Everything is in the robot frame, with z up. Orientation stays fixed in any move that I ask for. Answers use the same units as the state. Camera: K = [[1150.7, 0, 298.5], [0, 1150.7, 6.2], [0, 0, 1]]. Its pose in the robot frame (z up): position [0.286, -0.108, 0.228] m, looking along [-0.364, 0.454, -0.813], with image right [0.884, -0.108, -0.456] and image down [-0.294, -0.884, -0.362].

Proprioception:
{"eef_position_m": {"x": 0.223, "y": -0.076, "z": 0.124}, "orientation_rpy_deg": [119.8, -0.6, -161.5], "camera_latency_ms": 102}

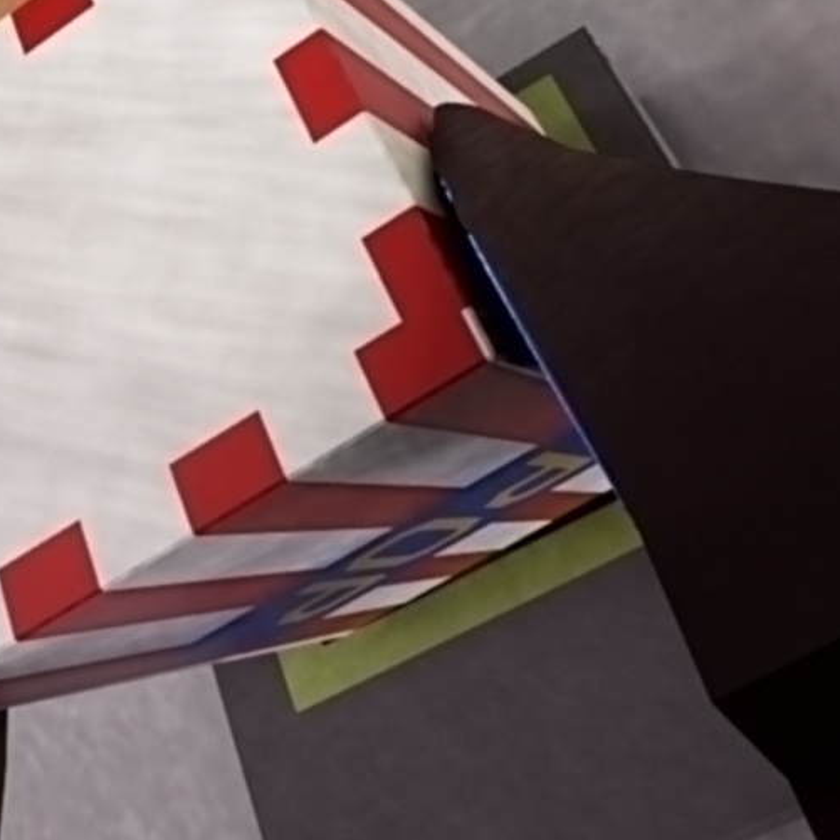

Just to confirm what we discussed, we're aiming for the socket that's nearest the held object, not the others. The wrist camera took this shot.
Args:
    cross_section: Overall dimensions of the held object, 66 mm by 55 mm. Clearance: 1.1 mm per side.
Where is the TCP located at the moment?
{"x": 0.223, "y": -0.076, "z": 0.124}
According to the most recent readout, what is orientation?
[119.8, -0.6, -161.5]
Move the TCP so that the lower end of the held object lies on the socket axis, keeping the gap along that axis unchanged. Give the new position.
{"x": 0.218, "y": -0.077, "z": 0.124}
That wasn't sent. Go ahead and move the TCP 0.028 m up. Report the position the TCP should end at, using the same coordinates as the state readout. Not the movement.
{"x": 0.223, "y": -0.076, "z": 0.152}
